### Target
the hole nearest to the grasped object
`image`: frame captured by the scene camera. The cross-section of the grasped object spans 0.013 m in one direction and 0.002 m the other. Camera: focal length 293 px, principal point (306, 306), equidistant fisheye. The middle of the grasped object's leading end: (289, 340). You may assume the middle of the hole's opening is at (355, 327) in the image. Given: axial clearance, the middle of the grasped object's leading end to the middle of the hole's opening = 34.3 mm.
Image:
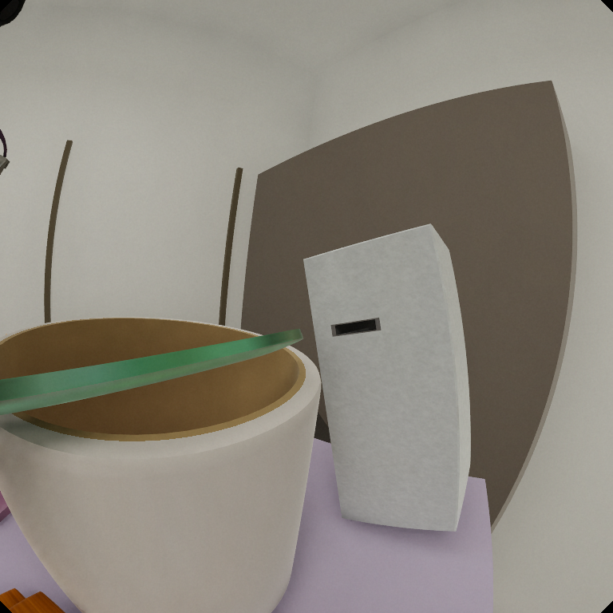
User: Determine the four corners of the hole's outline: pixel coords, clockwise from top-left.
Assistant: (334, 325), (374, 319), (376, 329), (336, 335)

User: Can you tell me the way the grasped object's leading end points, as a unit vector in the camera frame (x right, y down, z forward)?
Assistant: [0.54, -0.05, 0.84]

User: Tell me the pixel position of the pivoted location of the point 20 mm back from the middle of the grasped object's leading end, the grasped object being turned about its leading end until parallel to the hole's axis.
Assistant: (218, 354)

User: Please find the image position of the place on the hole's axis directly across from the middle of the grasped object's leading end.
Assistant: (290, 341)

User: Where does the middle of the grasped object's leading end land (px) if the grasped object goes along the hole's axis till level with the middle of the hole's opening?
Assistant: (353, 327)

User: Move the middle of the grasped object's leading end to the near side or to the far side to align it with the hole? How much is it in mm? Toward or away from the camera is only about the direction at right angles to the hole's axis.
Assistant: 0.4 mm to the near side

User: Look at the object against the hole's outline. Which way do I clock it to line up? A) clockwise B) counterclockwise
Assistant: A

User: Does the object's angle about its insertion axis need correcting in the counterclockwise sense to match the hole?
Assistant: No.

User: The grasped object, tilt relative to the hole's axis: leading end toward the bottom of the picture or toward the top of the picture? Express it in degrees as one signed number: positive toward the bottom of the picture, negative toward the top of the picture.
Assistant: -2
